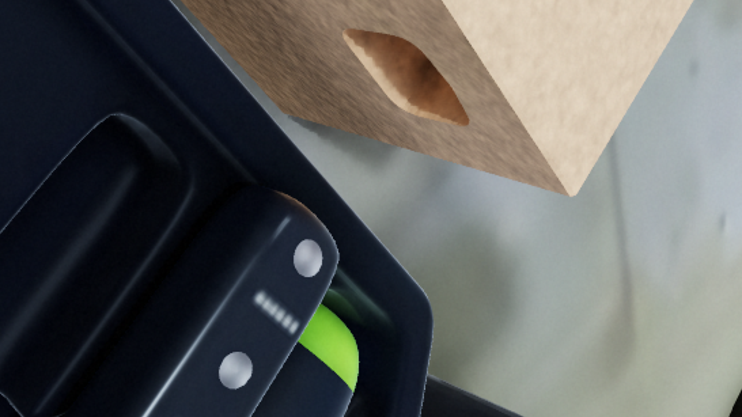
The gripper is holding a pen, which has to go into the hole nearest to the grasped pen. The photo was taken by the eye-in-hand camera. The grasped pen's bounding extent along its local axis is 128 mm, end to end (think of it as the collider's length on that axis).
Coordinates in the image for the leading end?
(300, 207)
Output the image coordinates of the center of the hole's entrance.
(407, 78)
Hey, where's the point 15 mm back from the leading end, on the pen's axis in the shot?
(229, 313)
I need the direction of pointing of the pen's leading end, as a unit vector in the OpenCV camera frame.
[0.56, -0.80, 0.22]
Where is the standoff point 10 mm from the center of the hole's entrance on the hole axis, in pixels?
(363, 144)
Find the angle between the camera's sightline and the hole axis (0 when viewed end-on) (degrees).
68
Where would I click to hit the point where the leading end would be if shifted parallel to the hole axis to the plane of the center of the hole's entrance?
(390, 76)
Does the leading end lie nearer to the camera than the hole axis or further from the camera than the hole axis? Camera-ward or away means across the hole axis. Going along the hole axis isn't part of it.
Further
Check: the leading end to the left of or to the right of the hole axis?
Left
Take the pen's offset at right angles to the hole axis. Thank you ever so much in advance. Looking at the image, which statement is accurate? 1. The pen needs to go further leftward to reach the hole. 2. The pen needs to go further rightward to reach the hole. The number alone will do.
2
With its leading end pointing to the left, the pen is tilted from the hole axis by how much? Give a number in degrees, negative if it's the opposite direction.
1
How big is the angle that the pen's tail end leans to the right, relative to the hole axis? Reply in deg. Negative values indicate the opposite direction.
1
